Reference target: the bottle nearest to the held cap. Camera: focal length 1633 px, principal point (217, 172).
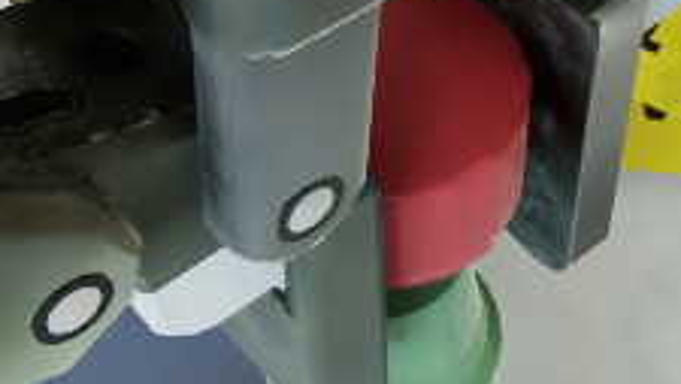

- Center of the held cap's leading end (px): (392, 177)
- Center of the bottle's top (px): (376, 239)
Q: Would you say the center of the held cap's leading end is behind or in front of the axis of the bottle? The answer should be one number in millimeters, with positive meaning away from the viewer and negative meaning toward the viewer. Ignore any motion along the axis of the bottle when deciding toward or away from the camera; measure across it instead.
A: -0.6
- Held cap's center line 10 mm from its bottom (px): (389, 112)
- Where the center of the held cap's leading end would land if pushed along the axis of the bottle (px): (394, 244)
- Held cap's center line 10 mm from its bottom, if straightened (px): (390, 112)
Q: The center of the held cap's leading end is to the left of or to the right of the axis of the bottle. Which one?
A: Right
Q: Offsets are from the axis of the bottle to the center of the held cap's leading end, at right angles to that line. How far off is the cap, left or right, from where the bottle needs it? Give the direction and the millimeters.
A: 1.7 mm right
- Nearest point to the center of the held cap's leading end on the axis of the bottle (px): (373, 172)
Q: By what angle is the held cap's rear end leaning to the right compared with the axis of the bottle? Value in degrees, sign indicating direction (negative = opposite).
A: -0.6
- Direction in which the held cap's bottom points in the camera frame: [0.12, 0.57, 0.82]
